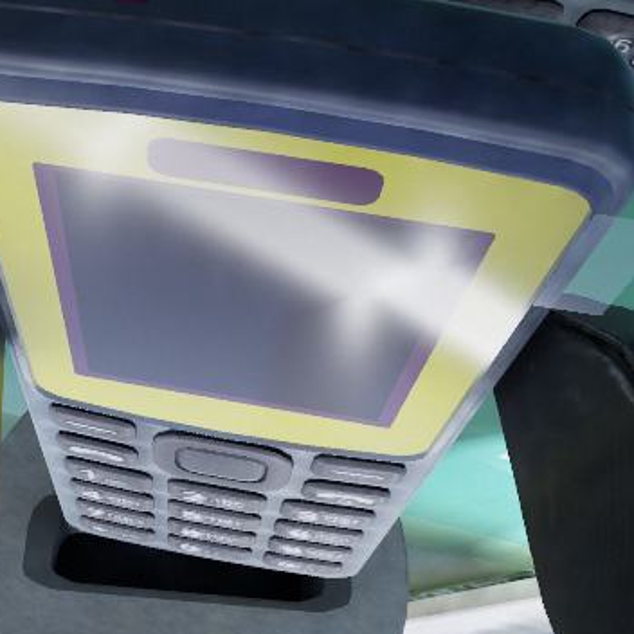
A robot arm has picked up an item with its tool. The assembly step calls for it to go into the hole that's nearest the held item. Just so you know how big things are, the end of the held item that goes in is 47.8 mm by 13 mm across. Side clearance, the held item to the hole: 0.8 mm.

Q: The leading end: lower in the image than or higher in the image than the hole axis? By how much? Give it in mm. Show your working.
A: Leading end at (211, 528), hole at (190, 550)
Gap along the axis ≈ 17.1 mm
Pushed straight in, it lands at (200, 551)
Its miss has a component of 0.6 px down in the image
Scale that way ≈ 5.64 px/mm
Offset = 0.6 / 5.64 = 0.1 mm
=> Lower, 0.1 mm
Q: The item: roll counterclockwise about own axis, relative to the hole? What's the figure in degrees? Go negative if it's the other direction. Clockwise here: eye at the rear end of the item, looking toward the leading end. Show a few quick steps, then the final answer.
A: Across its leading end, its midline runs from (106, 508) to (319, 548)
Matched to the hole, that would run from (104, 520) to (320, 535)
So it's rolled about 7° clockwise
=> -7
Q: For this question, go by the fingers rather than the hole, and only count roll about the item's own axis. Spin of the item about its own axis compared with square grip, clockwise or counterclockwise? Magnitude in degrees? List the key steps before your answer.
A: Across its leading end, its midline runs from (106, 508) to (319, 548)
Square in the fingers, that would run from (103, 529) to (319, 527)
So it's rolled about 11° clockwise
=> Clockwise, 11°
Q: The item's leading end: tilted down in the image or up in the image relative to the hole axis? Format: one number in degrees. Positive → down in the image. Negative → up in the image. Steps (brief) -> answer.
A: Leading end at (211, 528)
50 mm back along its center line: (227, 425)
If it were straight, that would be at (260, 428)
The difference has a component of 2.5 px up in the image
At about 7.72 px/mm, that's 2.5 / 7.72 = 0.3 mm
Its rear end leans asin(0.3 / 50) = 0° that way
=> 0
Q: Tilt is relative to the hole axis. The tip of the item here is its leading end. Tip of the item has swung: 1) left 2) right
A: 2
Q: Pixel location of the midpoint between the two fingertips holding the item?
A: (235, 295)
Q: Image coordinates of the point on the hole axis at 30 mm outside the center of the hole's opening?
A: (209, 506)
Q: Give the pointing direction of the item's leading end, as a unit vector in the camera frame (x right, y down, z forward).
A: [-0.01, 0.51, 0.86]
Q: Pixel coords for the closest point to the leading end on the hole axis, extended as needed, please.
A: (200, 527)
